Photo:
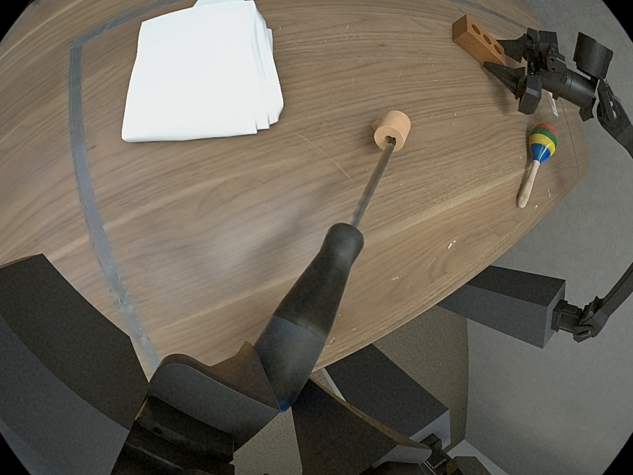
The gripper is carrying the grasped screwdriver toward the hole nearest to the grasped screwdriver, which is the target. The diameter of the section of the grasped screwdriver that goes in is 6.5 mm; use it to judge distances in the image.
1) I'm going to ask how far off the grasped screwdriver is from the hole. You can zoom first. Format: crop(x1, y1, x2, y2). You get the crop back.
crop(350, 70, 450, 170)
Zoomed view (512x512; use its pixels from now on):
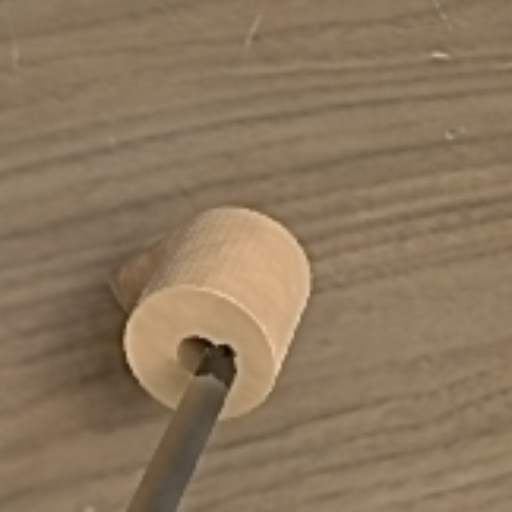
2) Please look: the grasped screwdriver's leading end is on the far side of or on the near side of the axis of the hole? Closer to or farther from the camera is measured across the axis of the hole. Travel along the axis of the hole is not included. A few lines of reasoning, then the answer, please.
Leading end at (227, 348), hole at (198, 355)
Gap along the axis ≈ 0.9 mm
Pushed straight in, it lands at (228, 346)
Its miss has a component of 21.8 px to the near side
Scale that way ≈ 4.58 px/mm
Offset = 21.8 / 4.58 = 4.8 mm
Final answer: Near side
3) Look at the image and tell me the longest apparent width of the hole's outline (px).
47
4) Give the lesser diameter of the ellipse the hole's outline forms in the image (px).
37
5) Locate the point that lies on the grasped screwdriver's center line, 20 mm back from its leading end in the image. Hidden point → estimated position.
(197, 412)
